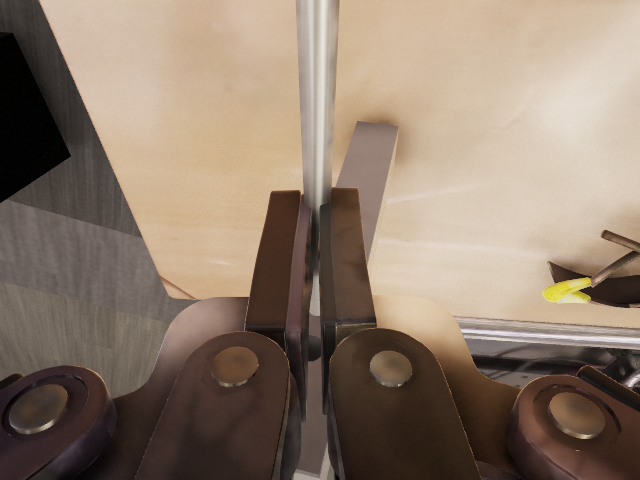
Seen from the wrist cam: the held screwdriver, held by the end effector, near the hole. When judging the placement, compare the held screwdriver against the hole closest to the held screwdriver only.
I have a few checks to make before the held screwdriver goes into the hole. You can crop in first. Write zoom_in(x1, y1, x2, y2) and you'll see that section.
zoom_in(250, 240, 400, 390)
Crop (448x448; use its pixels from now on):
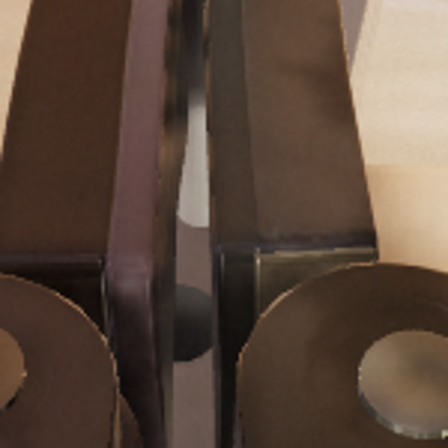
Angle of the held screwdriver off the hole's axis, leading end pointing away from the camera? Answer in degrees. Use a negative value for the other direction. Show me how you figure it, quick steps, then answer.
If it were straight, the held screwdriver would be seen about 33° from end-on
It's seen about 29° from end-on
Its rear end leans 33 - 29 = 4° towards the camera, so its leading end points away from the camera
Answer: 4
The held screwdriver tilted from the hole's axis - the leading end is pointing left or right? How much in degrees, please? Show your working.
Leading end at (201, 206)
20 mm back along its center line: (195, 67)
If it were straight, that would be at (193, 54)
The difference has a component of 0.3 px right
At about 13.98 px/mm, that's 0.3 / 13.98 = 0.0 mm
Its rear end leans asin(0.0 / 20) = 0° that way
Answer: 0°
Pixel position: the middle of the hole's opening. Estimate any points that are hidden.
(177, 321)
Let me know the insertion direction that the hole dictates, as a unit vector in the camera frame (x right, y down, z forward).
[0.02, 0.66, 0.75]
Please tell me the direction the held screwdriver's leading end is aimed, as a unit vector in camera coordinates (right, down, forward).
[0.02, 0.61, 0.79]
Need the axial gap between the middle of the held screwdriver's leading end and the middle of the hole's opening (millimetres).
19.6
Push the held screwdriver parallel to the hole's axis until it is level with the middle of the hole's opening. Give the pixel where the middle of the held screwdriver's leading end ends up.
(206, 320)
